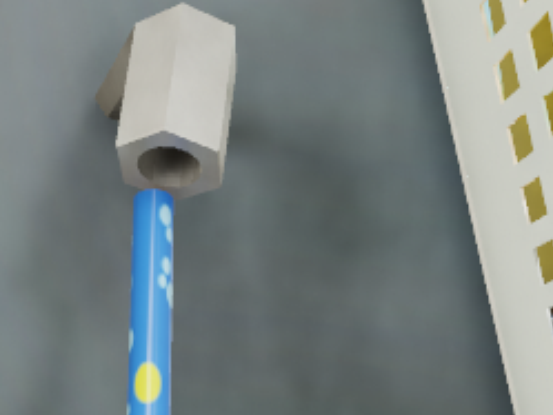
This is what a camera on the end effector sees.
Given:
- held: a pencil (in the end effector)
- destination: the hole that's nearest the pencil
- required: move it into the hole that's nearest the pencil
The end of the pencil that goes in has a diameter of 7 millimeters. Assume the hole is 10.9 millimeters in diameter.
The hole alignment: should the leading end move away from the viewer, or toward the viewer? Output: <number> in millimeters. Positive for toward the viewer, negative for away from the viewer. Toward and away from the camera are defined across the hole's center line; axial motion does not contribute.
8.9

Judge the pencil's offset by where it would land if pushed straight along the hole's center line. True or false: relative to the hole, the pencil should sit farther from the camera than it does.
False

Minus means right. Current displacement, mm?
1.9 mm

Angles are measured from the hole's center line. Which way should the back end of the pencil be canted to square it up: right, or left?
It should be canted left.

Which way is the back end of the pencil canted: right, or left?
It's canted right.

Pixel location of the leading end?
(153, 199)

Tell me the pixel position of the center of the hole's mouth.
(169, 167)

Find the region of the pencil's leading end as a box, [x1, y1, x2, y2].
[133, 188, 173, 210]

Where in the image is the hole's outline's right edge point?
(202, 172)

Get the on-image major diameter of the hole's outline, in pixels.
65 px

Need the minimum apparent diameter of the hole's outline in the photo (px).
40 px

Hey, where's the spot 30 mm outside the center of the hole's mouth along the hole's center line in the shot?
(146, 330)

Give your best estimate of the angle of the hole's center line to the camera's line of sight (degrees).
55°

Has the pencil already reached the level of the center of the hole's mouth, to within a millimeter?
yes

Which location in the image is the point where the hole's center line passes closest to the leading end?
(169, 170)

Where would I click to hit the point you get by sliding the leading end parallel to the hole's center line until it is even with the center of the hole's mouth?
(153, 196)

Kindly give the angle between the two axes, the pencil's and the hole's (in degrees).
6°
